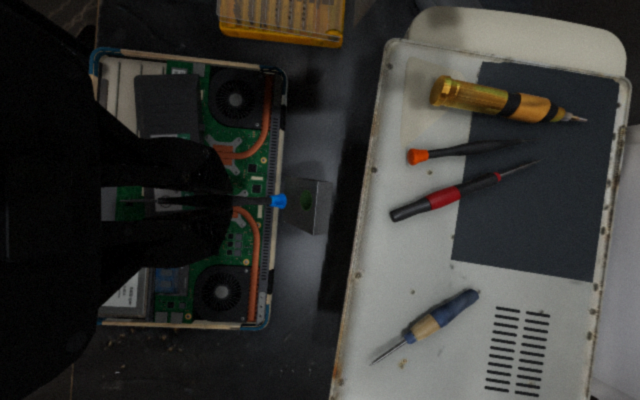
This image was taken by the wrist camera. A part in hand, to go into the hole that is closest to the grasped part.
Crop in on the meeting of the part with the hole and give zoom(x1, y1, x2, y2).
zoom(220, 150, 330, 260)
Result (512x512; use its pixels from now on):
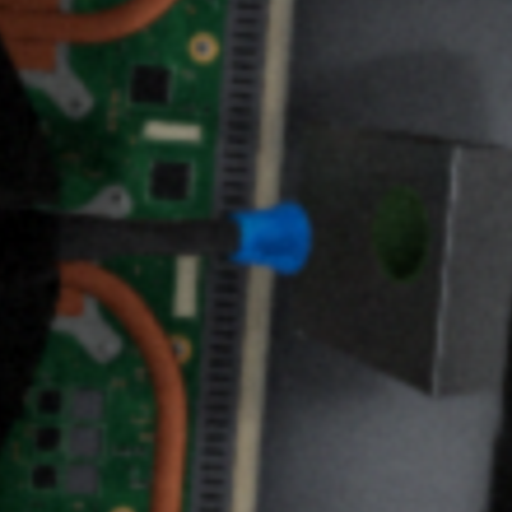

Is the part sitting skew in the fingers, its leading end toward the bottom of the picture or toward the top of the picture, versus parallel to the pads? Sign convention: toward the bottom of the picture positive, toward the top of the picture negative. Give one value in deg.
1

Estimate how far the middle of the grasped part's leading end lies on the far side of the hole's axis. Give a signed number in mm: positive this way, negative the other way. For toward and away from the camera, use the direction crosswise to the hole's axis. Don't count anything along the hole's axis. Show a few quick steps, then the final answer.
Leading end at [297, 237], hole at [401, 235]
Gap along the axis ≈ 23.8 mm
Pushed straight in, it lands at [394, 236]
Its miss has a component of 7.1 px to the far side
Scale that way ≈ 2.61 px/mm
Offset = 7.1 / 2.61 = 2.7 mm
Final answer: 2.7

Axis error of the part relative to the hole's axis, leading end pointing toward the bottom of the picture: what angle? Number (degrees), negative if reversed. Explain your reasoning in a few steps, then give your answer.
Leading end at [297, 237]
50 mm back along its center line: [39, 237]
If it were straight, that would be at [44, 240]
The difference has a component of 3.7 px toward the top of the picture
At about 5.68 px/mm, that's 3.7 / 5.68 = 0.7 mm
Its rear end leans asin(0.7 / 50) = 1° that way, so its leading end points toward the bottom of the picture
Final answer: 1

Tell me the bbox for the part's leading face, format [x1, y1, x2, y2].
[281, 202, 313, 272]

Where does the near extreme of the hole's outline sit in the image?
[426, 234]

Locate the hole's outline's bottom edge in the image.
[401, 278]

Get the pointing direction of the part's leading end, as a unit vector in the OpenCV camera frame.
[0.82, 0.00, 0.57]

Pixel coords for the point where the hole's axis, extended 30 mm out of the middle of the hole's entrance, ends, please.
[276, 236]

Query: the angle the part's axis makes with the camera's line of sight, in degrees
64°
